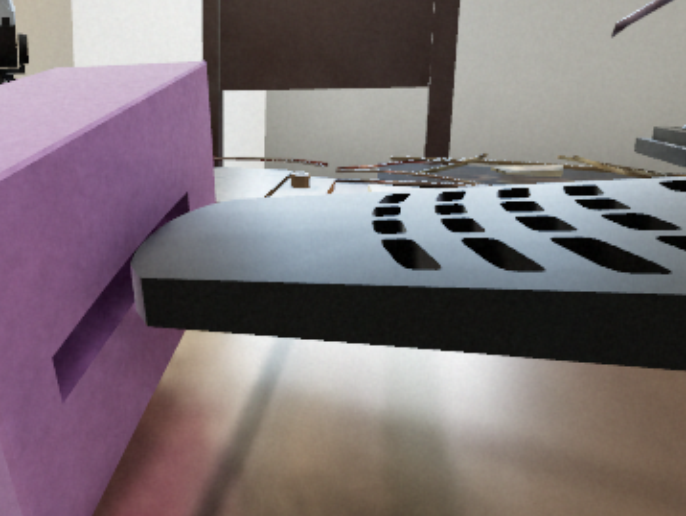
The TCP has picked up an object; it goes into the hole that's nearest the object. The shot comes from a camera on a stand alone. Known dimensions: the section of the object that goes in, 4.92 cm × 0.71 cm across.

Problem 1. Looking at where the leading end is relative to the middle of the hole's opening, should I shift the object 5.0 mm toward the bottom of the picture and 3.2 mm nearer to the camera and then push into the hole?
Not yet. Tilt the object's tail end 7° toward the bottom of the picture and 4° further from the camera, pivoting on its leading end. Twist it 13° anticlockwise, as seen from its tail end. Then make that move, and slide it straight in.
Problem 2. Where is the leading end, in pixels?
(168, 243)
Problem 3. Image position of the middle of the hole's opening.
(140, 268)
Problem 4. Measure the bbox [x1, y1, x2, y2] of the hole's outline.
[51, 194, 190, 391]
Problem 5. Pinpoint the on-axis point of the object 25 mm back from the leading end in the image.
(311, 242)
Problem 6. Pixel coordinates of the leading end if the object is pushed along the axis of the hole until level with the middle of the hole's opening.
(152, 241)
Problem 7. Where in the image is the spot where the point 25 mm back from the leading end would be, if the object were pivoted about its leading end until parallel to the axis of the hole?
(312, 261)
